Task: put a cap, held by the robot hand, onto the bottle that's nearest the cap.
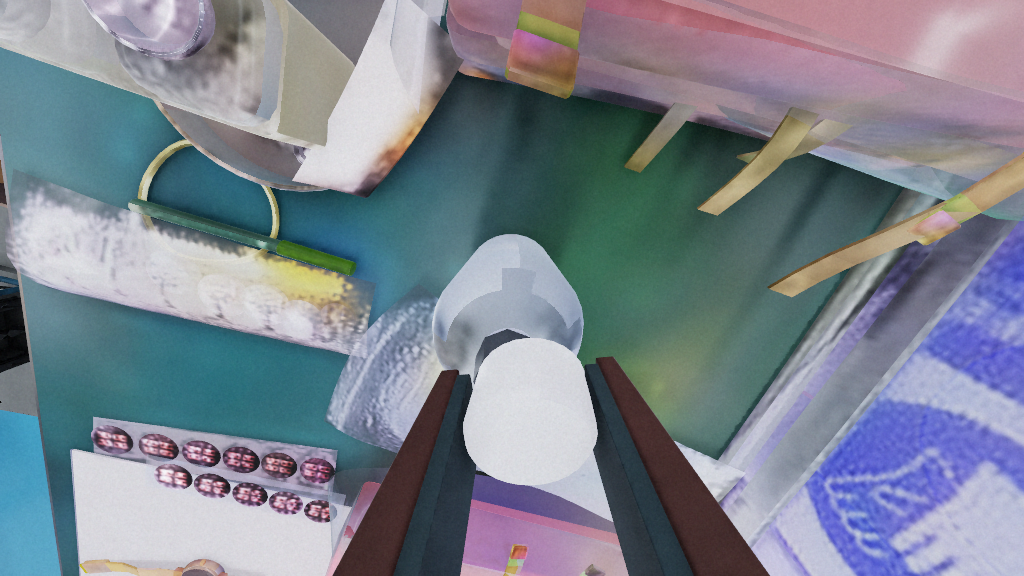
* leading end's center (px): (530, 383)
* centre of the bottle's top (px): (509, 380)
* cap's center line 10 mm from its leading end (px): (532, 413)
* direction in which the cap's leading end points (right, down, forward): [0.02, -0.41, 0.91]
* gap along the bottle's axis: 18.8 mm
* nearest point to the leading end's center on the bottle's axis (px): (512, 423)
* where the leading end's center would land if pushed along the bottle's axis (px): (523, 346)
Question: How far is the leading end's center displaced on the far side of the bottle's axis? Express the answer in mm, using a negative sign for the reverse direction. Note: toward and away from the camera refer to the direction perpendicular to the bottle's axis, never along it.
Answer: -11.9
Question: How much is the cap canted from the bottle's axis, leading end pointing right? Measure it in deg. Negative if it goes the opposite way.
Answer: 5
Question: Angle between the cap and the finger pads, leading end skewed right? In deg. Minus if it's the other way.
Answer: 1
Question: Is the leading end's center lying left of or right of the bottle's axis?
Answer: right
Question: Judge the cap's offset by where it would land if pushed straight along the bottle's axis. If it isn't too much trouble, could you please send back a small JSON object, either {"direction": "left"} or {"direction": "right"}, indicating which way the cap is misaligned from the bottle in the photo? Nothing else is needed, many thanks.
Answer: {"direction": "right"}
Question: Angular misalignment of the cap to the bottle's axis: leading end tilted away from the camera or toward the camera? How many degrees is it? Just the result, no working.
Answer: 5° toward
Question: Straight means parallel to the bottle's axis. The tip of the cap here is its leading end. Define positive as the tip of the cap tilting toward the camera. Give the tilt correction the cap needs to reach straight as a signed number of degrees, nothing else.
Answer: -5
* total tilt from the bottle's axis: 7°
